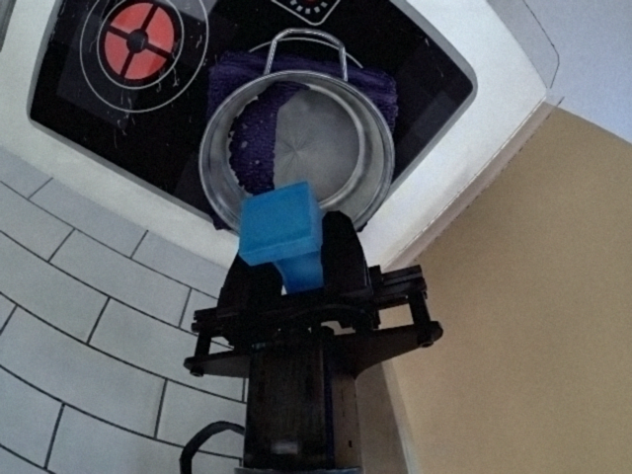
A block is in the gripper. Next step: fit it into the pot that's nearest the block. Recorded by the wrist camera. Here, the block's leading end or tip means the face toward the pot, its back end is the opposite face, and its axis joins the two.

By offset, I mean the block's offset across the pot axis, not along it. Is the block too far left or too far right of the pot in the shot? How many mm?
Left, 1 mm

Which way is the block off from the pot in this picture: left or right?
left

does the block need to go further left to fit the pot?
no

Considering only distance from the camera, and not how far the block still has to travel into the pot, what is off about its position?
It is too far from the camera

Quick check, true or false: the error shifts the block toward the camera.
False

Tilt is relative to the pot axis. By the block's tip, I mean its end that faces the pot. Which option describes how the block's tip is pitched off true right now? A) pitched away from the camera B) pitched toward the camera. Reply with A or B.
B
